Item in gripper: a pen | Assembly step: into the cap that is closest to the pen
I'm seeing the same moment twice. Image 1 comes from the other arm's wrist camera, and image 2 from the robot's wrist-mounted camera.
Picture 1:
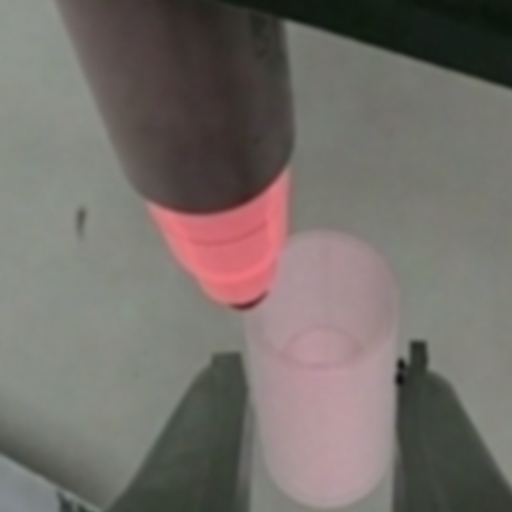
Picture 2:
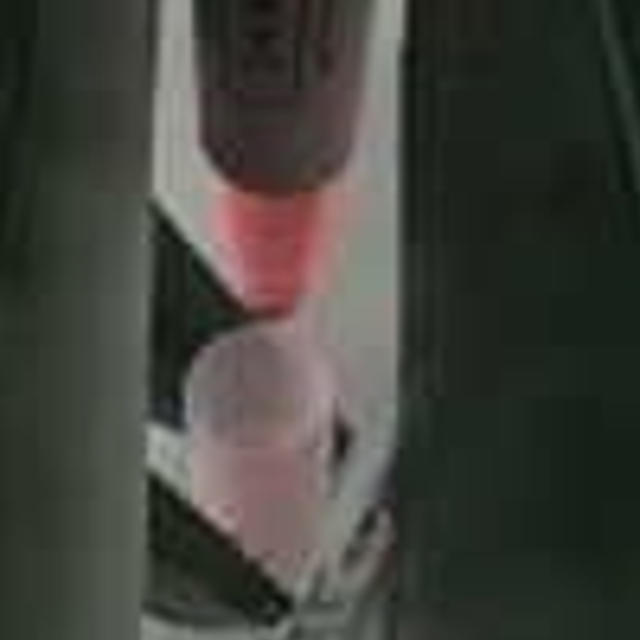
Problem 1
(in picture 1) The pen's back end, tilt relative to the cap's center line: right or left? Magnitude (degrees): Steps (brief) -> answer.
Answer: Leading end at (248, 298)
30 mm back along its center line: (203, 105)
If it were straight, that would be at (216, 105)
The difference has a component of 12.9 px left
At about 16.96 px/mm, that's 12.9 / 16.96 = 0.8 mm
Its back end leans asin(0.8 / 30) = 2° that way, so its leading end points right
Answer: Left, 2°

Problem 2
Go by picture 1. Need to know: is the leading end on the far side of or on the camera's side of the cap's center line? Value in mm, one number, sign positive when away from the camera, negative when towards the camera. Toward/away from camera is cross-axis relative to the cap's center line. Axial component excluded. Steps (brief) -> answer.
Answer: Picture 1: leading end at (248, 298), cap at (320, 300)
Picture 2: leading end at (269, 317), cap at (260, 392)
Let g be the gap along the axis, d the offset away from picture 1's camera, and s the offset to the right in picture 1
s ≈ -5.6 mm
In picture 1 it looks 0.4 mm out along the axis: 0.38 g + 0.92 d + 0.06 s = 0.4
In picture 2 it looks 6.4 mm out along the axis: 0.41 g - 0.2 d - 0.89 s = 6.4
Solving: g = 3.2 mm, d = -0.5 mm
Answer: -0.5
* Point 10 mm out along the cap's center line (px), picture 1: (317, 248)
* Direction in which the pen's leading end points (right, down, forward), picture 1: [0.05, 0.47, 0.88]
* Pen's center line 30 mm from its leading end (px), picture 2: (277, 104)
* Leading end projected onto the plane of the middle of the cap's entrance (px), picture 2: (269, 334)
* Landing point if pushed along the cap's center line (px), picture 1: (251, 314)

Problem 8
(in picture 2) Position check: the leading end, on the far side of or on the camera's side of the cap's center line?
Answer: Far side
